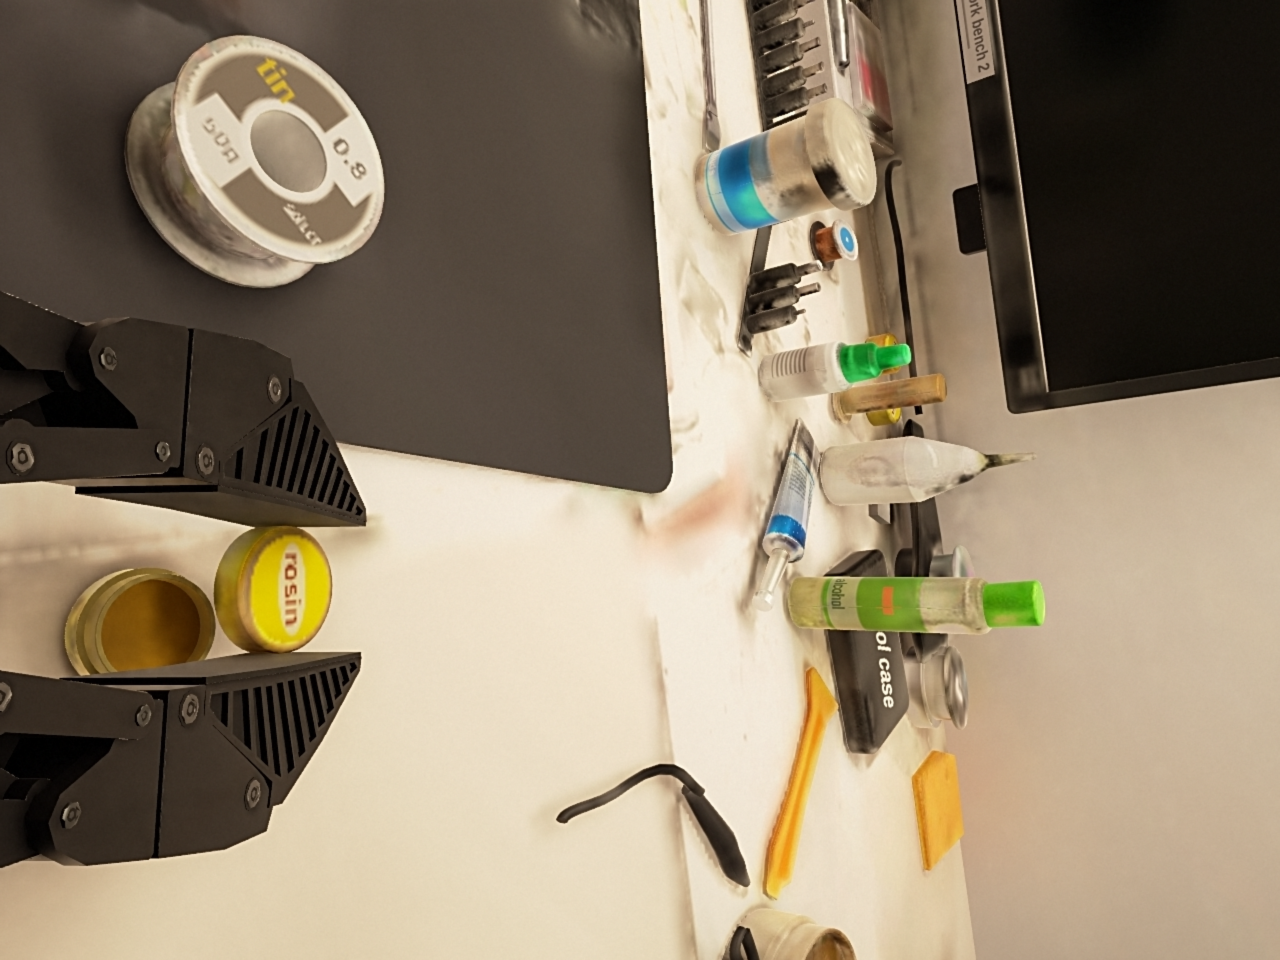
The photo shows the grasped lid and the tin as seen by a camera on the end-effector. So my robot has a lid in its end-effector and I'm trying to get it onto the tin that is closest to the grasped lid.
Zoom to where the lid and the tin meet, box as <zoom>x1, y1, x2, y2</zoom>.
<zoom>20, 390, 380, 750</zoom>
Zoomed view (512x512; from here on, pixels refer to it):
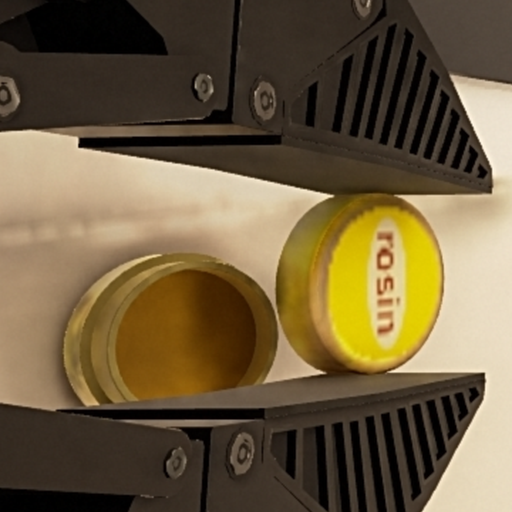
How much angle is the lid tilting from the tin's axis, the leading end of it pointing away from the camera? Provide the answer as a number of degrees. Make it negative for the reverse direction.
-17
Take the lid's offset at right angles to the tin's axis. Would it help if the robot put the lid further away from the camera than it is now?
No
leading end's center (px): (348, 283)
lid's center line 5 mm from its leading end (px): (372, 283)
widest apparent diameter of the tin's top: 176 px
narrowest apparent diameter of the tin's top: 158 px
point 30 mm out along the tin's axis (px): (286, 342)
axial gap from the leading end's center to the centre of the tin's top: 17.8 mm
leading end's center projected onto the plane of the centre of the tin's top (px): (296, 286)
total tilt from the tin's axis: 17 degrees
